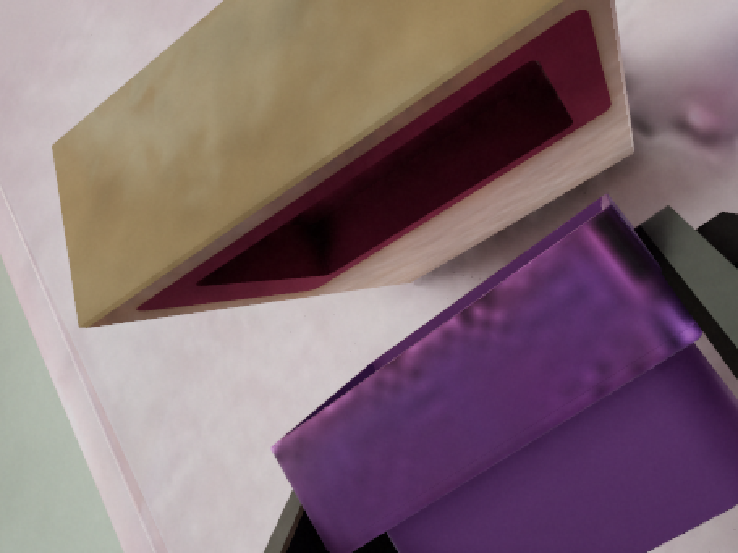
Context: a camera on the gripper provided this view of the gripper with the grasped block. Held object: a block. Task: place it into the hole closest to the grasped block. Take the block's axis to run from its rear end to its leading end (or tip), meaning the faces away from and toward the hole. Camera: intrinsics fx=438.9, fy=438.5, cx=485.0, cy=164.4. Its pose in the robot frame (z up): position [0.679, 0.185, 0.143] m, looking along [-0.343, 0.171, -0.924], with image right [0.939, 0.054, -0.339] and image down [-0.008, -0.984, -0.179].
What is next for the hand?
Tilt the block's rear end 10.1° left and 7.6° to the near side, pivoting on its leading end. Shift the block 0.6 mm left and 3.4 mm to the near side. Then guide it straight in.
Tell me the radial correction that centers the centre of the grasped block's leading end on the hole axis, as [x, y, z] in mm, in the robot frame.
[0.7, 0.4, 3.4]
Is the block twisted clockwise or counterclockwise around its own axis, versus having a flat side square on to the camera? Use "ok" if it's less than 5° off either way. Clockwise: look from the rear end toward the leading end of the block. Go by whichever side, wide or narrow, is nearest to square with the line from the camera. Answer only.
counterclockwise
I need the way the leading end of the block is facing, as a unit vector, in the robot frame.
[-0.60, 0.78, 0.19]
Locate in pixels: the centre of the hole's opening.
(403, 196)
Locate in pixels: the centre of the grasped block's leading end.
(456, 306)
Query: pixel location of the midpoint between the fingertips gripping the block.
(512, 379)
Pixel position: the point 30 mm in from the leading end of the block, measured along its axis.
(564, 464)
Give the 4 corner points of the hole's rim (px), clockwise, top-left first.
(190, 286), (535, 56), (574, 123), (328, 275)
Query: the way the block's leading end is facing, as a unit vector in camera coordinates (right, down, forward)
[-0.59, -0.79, 0.16]
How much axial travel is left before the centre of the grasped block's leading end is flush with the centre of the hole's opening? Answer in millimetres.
21.0 mm
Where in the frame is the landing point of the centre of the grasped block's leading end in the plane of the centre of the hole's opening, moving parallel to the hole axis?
(409, 200)
